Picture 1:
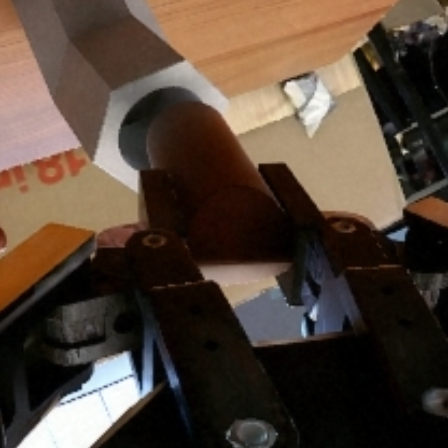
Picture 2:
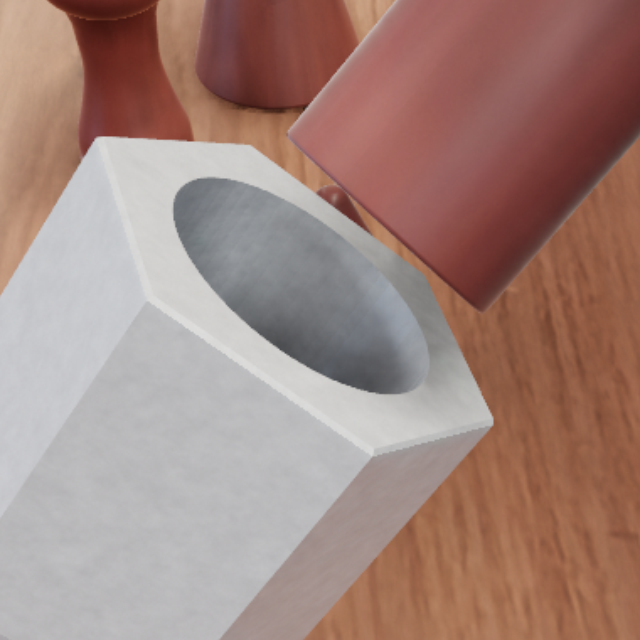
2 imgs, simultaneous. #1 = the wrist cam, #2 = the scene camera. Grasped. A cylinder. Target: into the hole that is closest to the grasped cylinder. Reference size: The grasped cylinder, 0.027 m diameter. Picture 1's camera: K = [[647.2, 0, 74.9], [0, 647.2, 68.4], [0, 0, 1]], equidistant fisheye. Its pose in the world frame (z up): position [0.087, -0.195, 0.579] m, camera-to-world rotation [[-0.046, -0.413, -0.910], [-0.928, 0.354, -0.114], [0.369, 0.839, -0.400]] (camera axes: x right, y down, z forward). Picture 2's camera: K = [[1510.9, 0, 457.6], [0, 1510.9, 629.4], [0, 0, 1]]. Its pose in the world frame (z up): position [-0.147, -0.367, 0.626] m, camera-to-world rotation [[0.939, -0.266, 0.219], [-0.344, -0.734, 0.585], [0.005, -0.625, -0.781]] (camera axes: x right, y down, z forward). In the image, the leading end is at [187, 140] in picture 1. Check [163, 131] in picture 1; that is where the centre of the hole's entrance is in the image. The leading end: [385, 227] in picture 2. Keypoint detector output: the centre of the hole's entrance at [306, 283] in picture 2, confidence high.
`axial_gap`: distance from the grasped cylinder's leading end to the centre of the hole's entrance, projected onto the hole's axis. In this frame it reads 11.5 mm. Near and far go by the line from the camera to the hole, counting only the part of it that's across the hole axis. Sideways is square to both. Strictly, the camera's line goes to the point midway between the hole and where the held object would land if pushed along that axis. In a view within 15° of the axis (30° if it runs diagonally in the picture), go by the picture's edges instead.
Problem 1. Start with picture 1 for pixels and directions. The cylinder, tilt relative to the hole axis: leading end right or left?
Right
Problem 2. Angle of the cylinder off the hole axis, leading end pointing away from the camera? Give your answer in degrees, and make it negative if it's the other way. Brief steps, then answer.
Leading end at [187, 140]
50 mm back along its center line: [218, 211]
If it were straight, that would be at [272, 232]
The difference has a component of 41.4 px closer to the camera
At about 2.48 px/mm, that's 41.4 / 2.48 = 16.7 mm
Its back end leans asin(16.7 / 50) = 20° that way, so its leading end points farther from the camera
Answer: 20
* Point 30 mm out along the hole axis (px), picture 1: [206, 178]
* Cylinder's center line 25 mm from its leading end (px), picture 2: [549, 34]
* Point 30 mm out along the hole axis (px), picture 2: [474, 57]
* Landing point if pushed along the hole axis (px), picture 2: [324, 308]
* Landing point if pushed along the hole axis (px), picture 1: [172, 124]
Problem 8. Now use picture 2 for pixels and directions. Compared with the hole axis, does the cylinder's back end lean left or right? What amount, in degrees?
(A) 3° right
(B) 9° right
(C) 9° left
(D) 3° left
A
